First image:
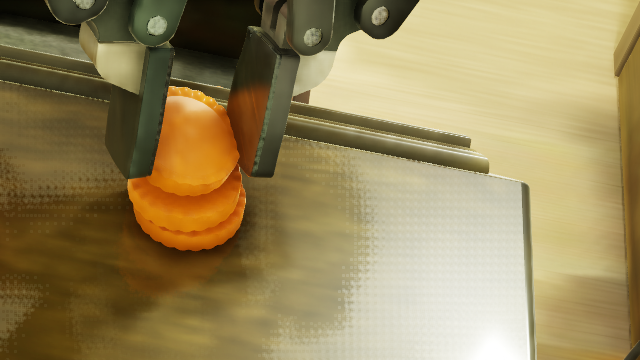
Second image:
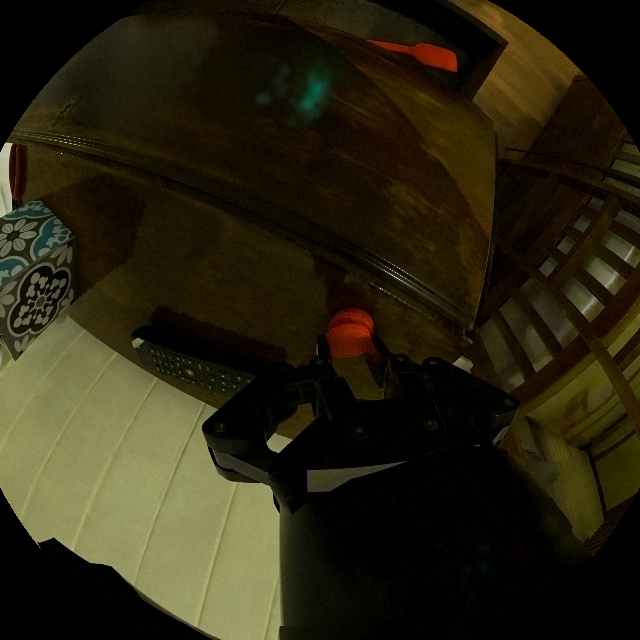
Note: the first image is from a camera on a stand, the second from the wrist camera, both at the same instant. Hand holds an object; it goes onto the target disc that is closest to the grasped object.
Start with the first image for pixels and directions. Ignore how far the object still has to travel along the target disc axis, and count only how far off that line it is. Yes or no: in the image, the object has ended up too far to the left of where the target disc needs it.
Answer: Yes

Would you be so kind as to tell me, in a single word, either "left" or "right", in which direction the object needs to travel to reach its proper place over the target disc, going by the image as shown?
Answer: right

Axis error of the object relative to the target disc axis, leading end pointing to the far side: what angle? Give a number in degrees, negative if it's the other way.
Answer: 8.6

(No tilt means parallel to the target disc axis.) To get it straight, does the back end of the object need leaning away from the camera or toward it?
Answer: Away from the camera

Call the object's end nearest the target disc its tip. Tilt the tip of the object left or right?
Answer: Right

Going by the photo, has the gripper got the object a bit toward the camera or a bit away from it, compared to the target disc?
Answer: A bit away from the camera, 3 mm.

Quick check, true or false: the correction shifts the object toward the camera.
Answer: True
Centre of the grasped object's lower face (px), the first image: (179, 146)
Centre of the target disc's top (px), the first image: (186, 173)
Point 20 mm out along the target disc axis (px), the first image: (193, 124)
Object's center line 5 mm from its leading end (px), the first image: (184, 137)
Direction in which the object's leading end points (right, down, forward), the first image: [-0.41, 0.49, 0.77]
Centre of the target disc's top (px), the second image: (349, 334)
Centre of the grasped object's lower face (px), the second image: (347, 337)
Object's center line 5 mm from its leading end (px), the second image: (348, 343)
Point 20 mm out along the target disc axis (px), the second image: (348, 354)
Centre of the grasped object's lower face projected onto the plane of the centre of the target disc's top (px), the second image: (347, 330)
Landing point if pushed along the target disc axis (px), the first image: (176, 164)

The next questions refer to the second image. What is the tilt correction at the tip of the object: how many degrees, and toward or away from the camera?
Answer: 13.6° away from the camera

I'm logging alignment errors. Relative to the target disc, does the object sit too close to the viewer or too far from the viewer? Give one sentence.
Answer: It sits too close to the viewer.

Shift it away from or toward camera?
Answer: Away
